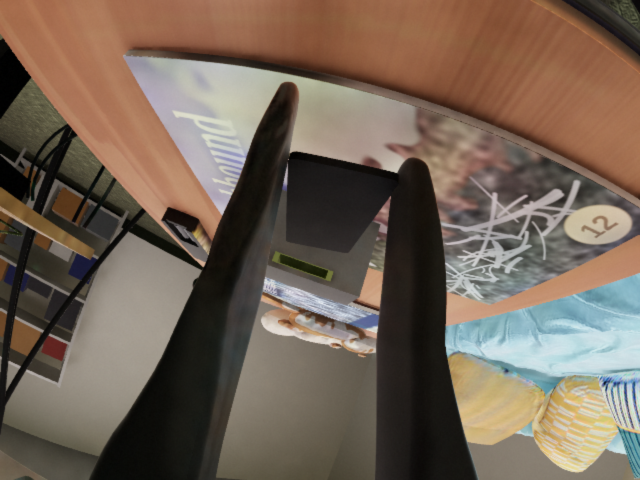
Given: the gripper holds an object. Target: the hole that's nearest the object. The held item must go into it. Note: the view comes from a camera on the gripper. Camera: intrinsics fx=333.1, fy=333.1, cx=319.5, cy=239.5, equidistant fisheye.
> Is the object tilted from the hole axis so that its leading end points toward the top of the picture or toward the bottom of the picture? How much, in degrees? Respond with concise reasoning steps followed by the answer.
Leading end at (317, 245)
50 mm back along its center line: (335, 195)
If it were straight, that would be at (337, 191)
The difference has a component of 4.2 px toward the bottom of the picture
At about 3.36 px/mm, that's 4.2 / 3.36 = 1.2 mm
Its rear end leans asin(1.2 / 50) = 1° that way, so its leading end points toward the top of the picture
=> Up, 1°

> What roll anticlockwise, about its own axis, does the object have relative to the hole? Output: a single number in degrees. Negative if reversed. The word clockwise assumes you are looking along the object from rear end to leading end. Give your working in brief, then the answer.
Across its leading end, its midline runs from (287, 239) to (348, 251)
Matched to the hole, that would run from (288, 235) to (347, 255)
So it's rolled about 9° anticlockwise
=> 9

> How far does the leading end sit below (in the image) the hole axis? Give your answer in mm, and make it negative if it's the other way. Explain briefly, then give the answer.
Leading end at (317, 245), hole at (302, 266)
Gap along the axis ≈ 53.2 mm
Pushed straight in, it lands at (307, 272)
Its miss has a component of 6.5 px toward the bottom of the picture
Scale that way ≈ 1.73 px/mm
Offset = 6.5 / 1.73 = 3.8 mm
=> 3.8

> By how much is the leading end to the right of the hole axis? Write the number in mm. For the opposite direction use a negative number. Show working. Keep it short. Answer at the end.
Leading end at (317, 245), hole at (302, 266)
Gap along the axis ≈ 53.2 mm
Pushed straight in, it lands at (307, 272)
Its miss has a component of 4.8 px to the right
Scale that way ≈ 1.77 px/mm
Offset = 4.8 / 1.77 = 2.7 mm
=> 2.7

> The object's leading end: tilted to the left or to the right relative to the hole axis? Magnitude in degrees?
Right, 1°

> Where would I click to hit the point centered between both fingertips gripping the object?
(352, 127)

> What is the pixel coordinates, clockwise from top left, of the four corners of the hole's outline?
(280, 253), (328, 270), (325, 278), (277, 261)

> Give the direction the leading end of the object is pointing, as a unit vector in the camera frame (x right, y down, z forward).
[-0.10, 0.28, 0.95]

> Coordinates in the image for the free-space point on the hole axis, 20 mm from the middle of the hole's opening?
(305, 257)
